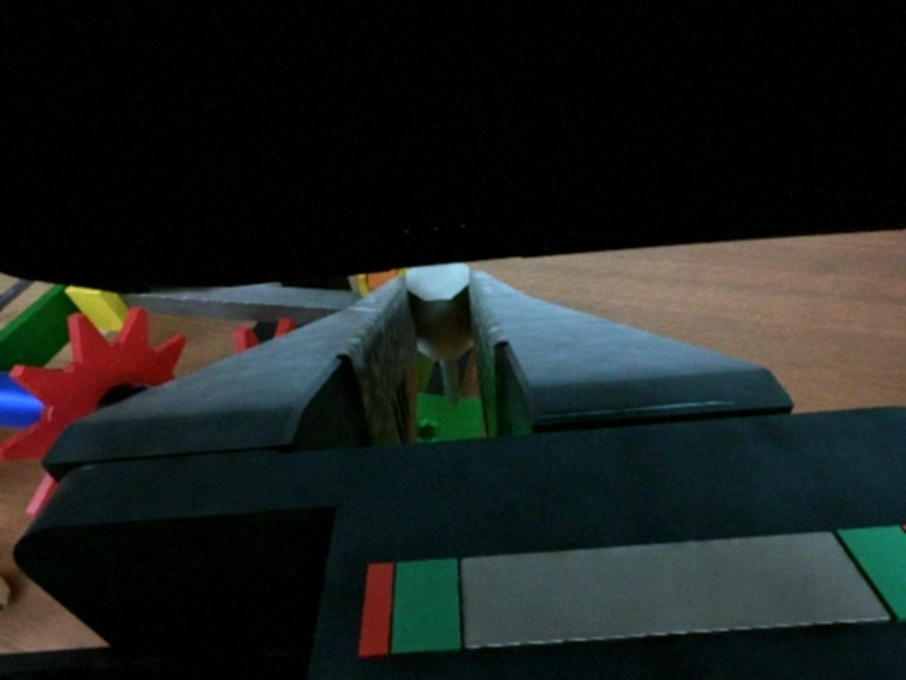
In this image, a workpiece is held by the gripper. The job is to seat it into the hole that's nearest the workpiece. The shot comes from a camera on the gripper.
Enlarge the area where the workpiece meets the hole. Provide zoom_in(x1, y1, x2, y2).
zoom_in(360, 270, 540, 450)
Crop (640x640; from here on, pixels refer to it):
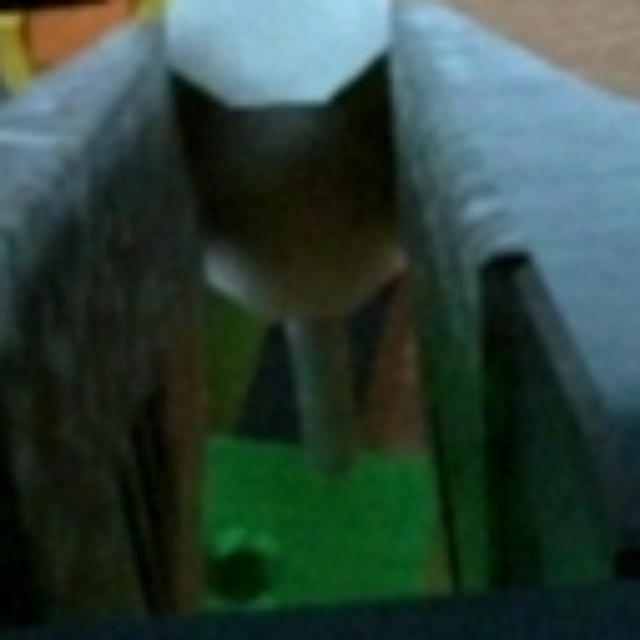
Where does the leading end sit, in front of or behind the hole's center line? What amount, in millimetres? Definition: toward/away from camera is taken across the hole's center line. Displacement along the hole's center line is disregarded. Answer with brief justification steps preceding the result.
Leading end at (336, 478), hole at (237, 568)
Gap along the axis ≈ 4.5 mm
Pushed straight in, it lands at (341, 510)
Its miss has a component of 33.9 px away from the viewer
Scale that way ≈ 9.33 px/mm
Offset = 33.9 / 9.33 = 3.6 mm
Final answer: behind, 3.6 mm
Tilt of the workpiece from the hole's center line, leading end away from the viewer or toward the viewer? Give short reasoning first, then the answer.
Leading end at (336, 478)
50 mm back along its center line: (282, 67)
If it were straight, that would be at (255, 17)
The difference has a component of 50.4 px toward the viewer
At about 9.43 px/mm, that's 50.4 / 9.43 = 5.3 mm
Its tail end leans asin(5.3 / 50) = 6° that way, so its leading end points away from the viewer
Final answer: away
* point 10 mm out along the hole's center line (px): (219, 498)
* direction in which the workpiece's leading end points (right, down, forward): [0.07, 0.63, 0.77]
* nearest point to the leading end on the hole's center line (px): (229, 537)
